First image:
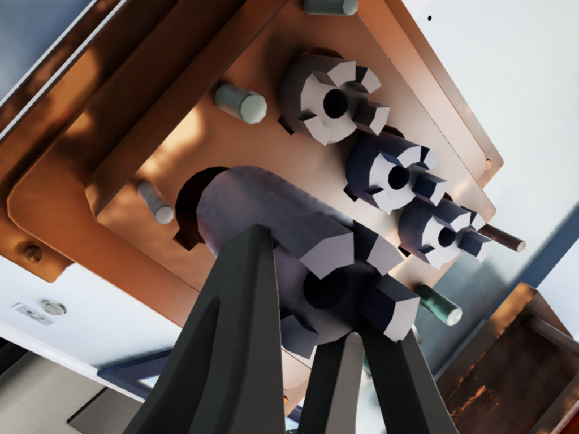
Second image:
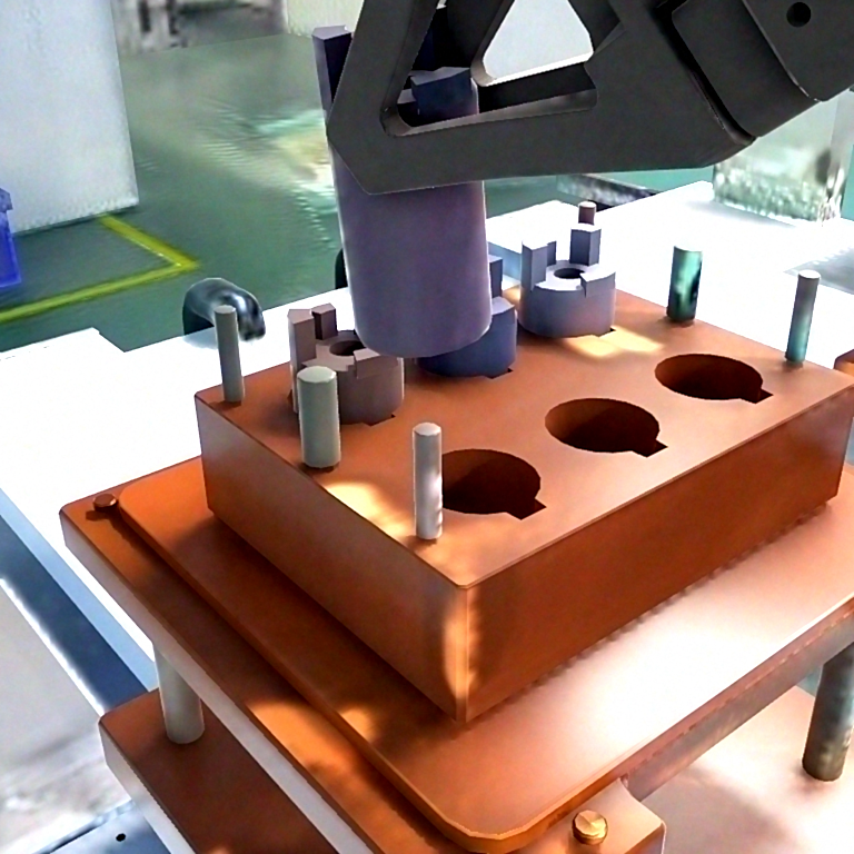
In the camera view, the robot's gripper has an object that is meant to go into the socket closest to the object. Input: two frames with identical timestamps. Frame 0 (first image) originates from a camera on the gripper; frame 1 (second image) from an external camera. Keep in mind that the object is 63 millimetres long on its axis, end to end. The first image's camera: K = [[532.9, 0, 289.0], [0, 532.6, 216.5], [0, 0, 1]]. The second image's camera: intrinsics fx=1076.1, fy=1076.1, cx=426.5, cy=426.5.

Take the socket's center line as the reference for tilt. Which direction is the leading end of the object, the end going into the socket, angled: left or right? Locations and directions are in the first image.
right

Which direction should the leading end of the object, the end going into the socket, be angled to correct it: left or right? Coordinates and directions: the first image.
left

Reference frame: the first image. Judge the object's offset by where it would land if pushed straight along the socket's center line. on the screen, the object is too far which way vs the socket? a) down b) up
b

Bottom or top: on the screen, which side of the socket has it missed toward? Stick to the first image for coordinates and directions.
top

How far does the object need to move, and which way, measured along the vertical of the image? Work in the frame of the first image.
13.5 mm toward the bottom

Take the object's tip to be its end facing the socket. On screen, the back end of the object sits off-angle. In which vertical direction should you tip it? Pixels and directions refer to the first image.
Down

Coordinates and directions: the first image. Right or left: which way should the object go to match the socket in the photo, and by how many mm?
Right, 2.3 mm
